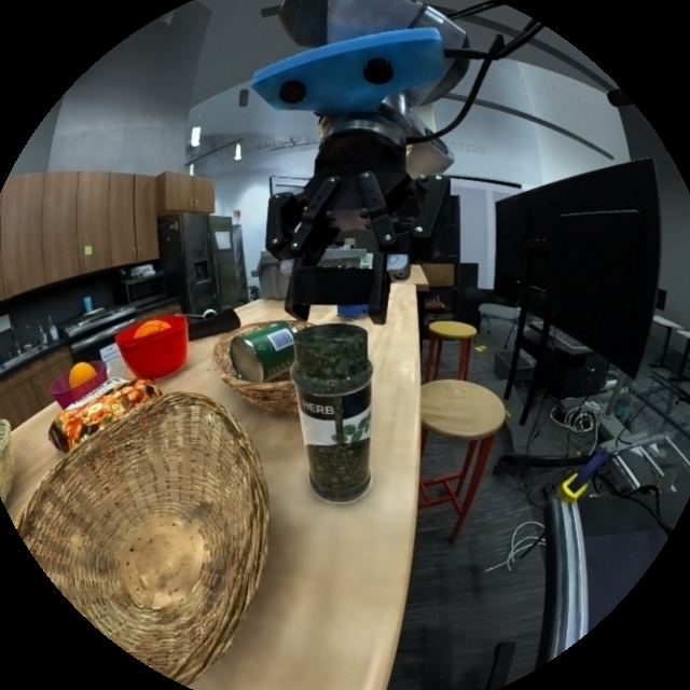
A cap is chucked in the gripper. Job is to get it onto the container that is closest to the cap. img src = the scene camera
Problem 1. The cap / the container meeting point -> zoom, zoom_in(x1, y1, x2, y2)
zoom_in(260, 240, 420, 400)
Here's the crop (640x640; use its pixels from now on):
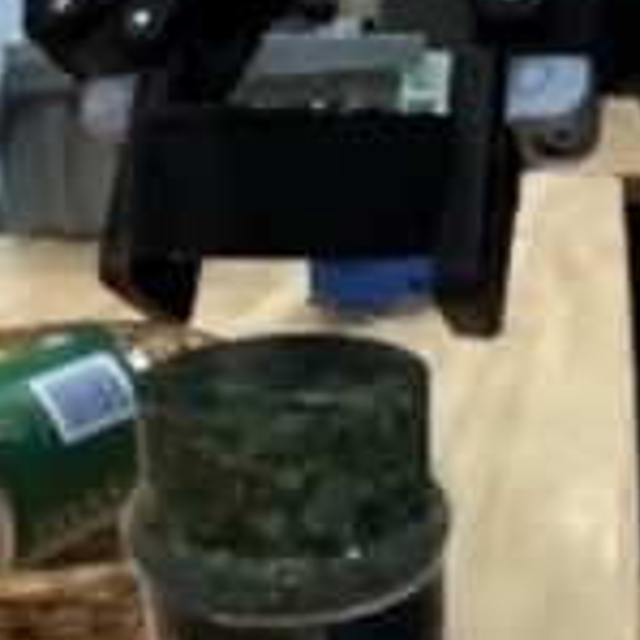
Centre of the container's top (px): (280, 375)
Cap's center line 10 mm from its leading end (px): (296, 180)
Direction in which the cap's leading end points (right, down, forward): [-0.01, 0.98, 0.22]
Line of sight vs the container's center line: 72°
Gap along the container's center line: 15 mm
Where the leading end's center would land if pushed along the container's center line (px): (301, 344)

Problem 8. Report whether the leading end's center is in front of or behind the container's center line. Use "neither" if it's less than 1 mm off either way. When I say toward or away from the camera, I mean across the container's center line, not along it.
Behind

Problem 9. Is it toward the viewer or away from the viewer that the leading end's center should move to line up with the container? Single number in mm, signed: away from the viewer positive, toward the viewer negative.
-14

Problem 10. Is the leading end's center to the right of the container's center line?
Yes

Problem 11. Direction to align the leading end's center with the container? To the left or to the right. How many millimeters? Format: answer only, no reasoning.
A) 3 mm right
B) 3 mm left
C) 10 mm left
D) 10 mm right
B

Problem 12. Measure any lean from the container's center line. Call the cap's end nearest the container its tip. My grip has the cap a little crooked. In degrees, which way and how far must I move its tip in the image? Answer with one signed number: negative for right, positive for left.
-3°

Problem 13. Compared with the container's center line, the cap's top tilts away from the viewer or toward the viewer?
Away

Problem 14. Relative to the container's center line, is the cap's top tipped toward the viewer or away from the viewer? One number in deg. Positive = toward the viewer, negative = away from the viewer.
-8
